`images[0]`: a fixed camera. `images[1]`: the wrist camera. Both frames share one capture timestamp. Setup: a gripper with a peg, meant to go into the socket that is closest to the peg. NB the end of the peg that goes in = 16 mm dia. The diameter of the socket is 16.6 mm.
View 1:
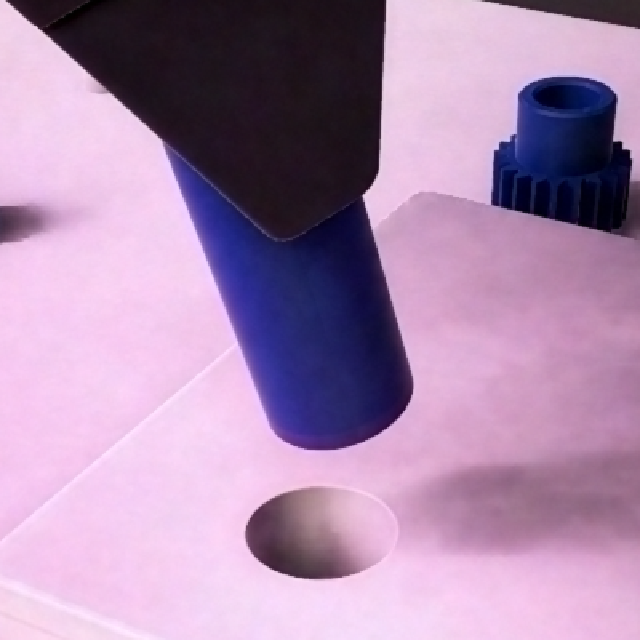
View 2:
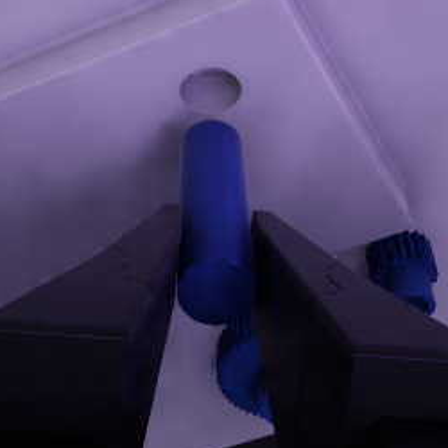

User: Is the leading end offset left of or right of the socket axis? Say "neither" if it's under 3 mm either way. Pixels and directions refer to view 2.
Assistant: neither
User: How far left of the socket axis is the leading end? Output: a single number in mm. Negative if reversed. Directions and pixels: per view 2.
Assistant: 0.2
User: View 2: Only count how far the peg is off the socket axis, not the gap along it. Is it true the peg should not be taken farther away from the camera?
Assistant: Yes
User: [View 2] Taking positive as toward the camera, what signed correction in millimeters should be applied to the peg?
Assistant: +2.8 mm
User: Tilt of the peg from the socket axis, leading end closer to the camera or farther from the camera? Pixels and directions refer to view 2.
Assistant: Farther
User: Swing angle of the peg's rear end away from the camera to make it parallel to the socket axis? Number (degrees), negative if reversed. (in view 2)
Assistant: 15.0
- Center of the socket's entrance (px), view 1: [321, 530]
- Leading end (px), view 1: [340, 400]
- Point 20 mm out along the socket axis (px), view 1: [315, 376]
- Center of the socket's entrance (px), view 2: [210, 91]
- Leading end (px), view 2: [211, 146]
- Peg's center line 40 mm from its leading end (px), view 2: [215, 259]
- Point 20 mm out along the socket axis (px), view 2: [212, 150]
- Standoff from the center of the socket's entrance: 16.1 mm
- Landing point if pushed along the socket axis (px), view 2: [210, 99]
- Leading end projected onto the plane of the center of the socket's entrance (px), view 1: [343, 521]
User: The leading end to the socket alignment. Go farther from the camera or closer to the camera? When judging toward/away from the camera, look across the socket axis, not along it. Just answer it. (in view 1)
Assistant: Closer
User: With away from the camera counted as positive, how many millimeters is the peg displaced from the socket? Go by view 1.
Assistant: 1.4 mm
